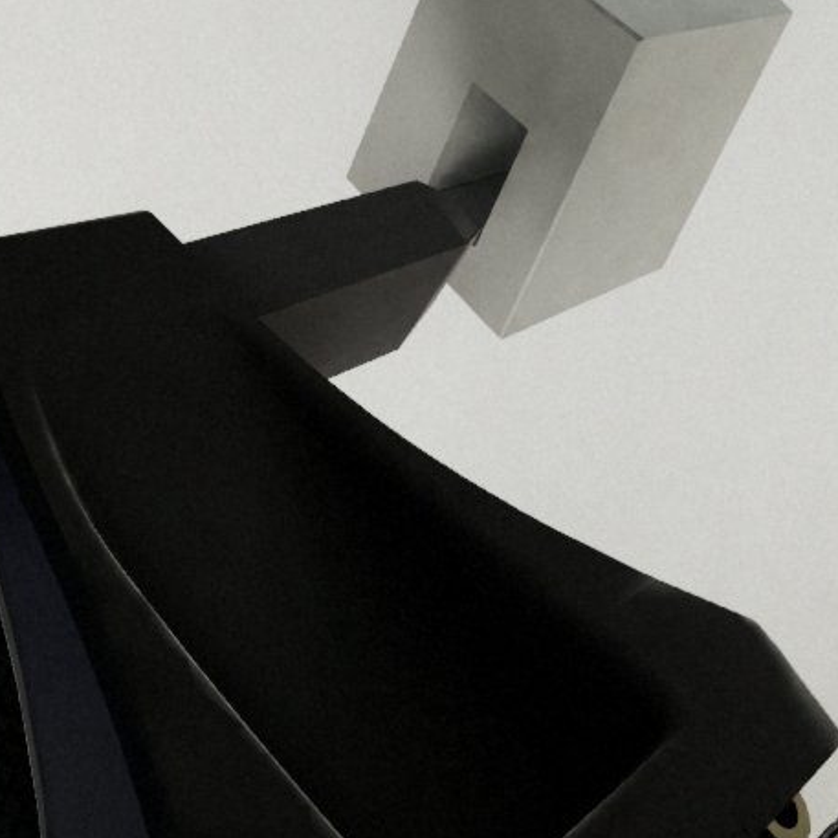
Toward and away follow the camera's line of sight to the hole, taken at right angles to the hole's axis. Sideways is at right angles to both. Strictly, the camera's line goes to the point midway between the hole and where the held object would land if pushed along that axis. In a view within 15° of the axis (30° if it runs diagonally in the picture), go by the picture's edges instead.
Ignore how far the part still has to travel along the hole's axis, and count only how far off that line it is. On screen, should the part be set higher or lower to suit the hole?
higher
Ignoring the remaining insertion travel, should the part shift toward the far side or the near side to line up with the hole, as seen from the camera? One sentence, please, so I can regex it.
It should shift toward the far side.
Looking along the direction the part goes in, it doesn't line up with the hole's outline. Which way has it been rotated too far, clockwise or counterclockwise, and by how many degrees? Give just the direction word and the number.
clockwise 7.8
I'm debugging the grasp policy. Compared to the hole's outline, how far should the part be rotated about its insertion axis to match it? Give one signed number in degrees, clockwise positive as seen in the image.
-7.8°
